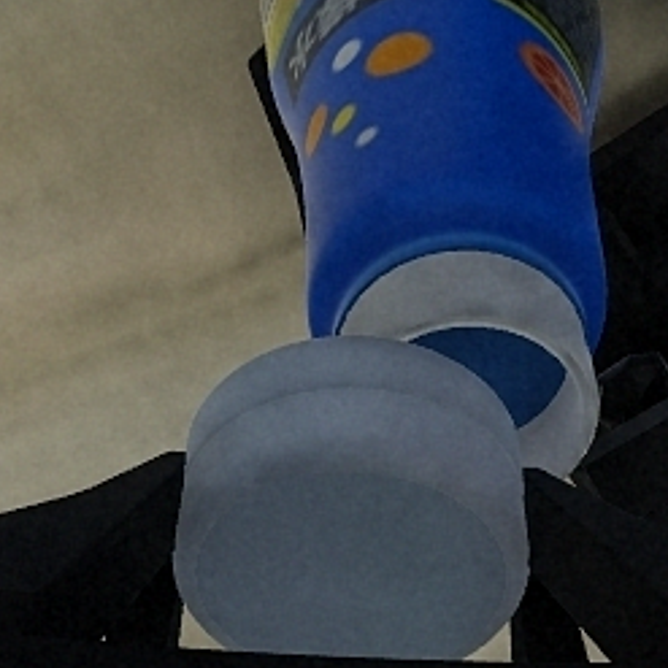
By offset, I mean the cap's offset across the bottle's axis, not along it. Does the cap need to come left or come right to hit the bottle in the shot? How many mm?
Right, 14.5 mm
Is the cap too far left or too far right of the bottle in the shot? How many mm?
Left, 14.5 mm
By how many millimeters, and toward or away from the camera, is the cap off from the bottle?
2.8 mm toward the camera.
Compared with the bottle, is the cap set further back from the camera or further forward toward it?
Further forward
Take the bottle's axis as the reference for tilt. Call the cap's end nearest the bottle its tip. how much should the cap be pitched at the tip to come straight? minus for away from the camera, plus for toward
-4.6°
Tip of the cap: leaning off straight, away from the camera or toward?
Toward
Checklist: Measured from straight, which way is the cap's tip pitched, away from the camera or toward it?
The tip is pitched 4.6° toward the camera.
